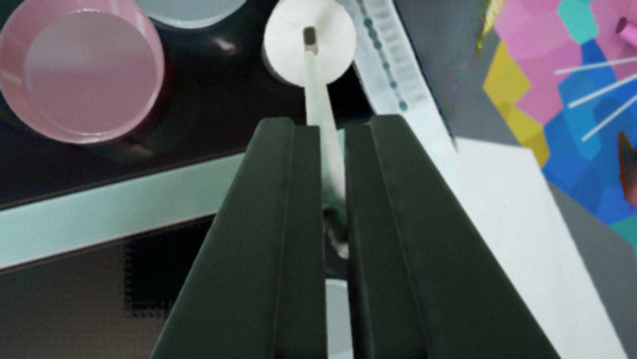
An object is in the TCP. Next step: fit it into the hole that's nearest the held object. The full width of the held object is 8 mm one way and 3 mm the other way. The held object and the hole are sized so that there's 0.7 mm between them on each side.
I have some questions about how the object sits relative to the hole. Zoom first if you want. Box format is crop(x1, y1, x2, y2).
crop(260, 0, 360, 100)
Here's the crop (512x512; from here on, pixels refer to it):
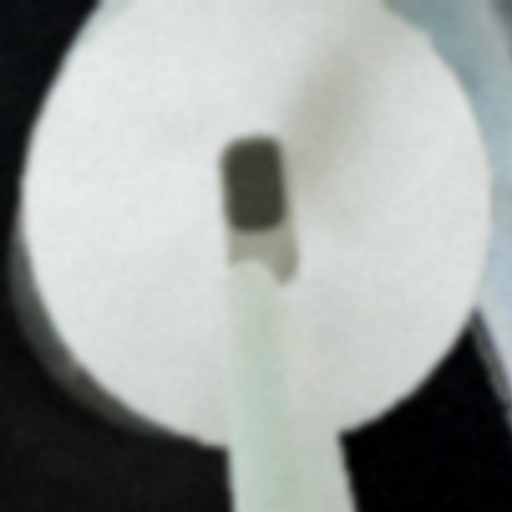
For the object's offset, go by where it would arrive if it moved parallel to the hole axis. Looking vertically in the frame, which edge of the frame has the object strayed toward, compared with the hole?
The bottom edge
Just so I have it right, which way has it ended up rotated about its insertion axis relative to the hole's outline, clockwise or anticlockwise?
Anticlockwise
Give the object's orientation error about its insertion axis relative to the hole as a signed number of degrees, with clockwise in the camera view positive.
-24.2°
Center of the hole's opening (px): (259, 213)
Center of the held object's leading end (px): (272, 328)
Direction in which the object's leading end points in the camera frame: [-0.03, -0.35, 0.93]
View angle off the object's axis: 10.0°
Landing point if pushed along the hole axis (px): (262, 268)
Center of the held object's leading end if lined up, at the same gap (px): (268, 266)
